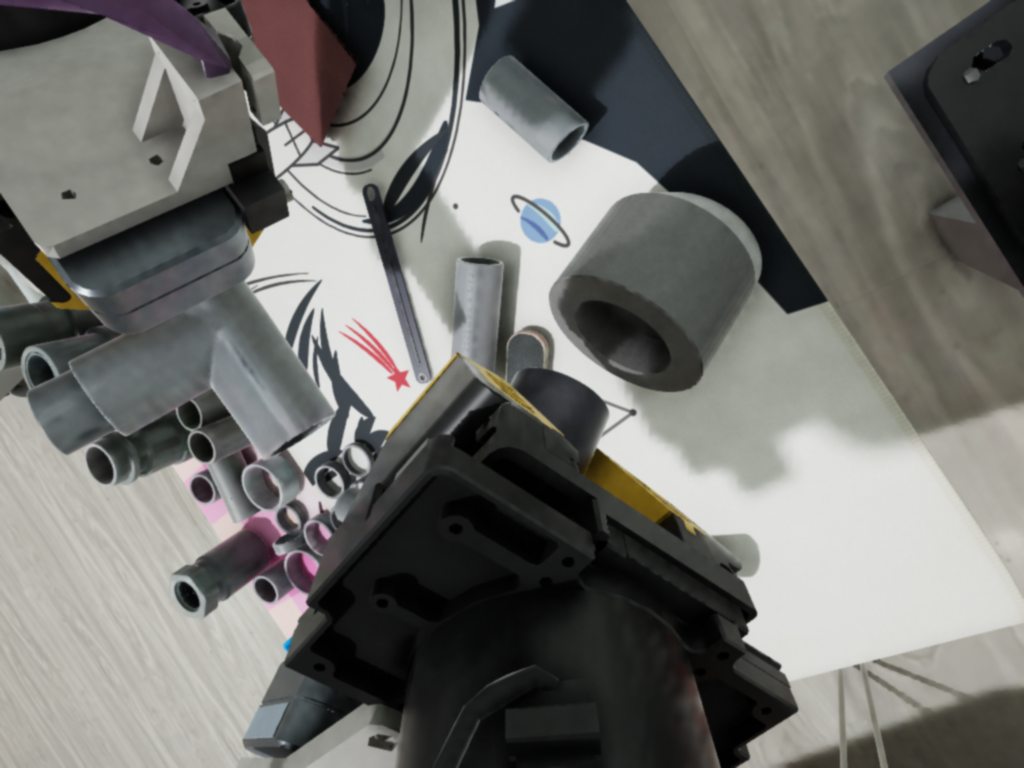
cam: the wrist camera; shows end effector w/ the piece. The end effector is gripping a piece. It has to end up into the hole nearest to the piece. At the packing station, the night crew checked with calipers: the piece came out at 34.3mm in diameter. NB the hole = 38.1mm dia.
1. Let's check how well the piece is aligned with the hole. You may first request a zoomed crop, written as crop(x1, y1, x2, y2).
crop(430, 220, 690, 480)
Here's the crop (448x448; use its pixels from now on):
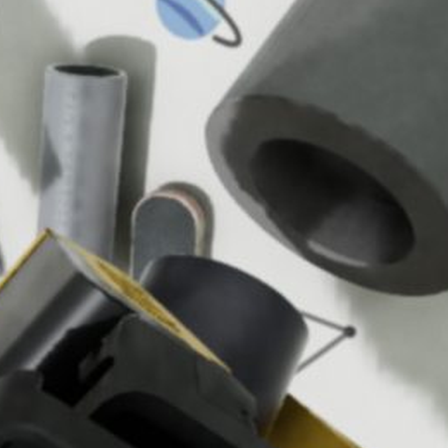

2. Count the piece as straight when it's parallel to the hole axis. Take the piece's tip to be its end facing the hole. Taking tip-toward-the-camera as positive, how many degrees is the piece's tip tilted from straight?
-4.7 degrees

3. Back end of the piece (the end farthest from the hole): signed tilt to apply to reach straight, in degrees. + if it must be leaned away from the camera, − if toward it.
4.7°

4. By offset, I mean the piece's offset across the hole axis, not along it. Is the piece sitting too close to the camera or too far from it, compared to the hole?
Too close

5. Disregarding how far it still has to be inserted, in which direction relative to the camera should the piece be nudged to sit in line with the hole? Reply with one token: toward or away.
away

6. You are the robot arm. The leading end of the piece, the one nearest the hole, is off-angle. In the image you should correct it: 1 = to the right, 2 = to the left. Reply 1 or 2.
1

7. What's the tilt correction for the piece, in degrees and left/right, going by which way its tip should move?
8.2° right

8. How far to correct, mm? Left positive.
-5.6 mm

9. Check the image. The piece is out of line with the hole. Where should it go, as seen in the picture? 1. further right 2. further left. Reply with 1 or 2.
1
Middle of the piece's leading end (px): (226, 305)
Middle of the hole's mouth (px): (329, 204)
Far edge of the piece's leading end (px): (208, 334)
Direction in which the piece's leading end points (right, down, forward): [0.42, -0.81, 0.40]
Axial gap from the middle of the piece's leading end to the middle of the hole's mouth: 31.1 mm
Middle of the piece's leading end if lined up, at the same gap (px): (249, 323)
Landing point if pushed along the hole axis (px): (307, 186)
